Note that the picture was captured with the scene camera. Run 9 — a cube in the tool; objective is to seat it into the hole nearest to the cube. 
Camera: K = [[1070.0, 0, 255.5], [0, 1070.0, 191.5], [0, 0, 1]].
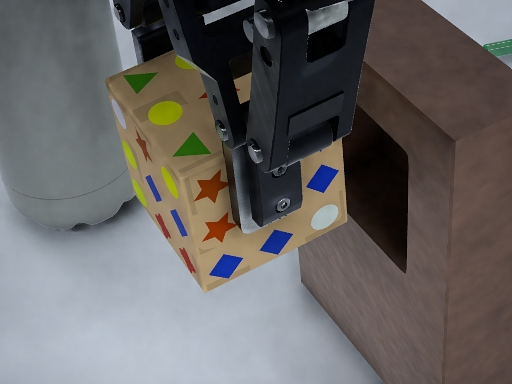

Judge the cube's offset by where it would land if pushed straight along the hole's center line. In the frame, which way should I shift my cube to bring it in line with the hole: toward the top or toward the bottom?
bottom

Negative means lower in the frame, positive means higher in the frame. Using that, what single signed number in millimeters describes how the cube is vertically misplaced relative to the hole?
+23 mm

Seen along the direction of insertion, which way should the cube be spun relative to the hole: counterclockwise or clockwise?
It should be spun counterclockwise.

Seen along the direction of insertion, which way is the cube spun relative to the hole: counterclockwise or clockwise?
It's spun clockwise.

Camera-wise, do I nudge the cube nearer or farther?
farther

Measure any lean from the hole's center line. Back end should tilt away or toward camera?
toward

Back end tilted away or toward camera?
away

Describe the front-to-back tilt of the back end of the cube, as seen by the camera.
Leaning away from the camera
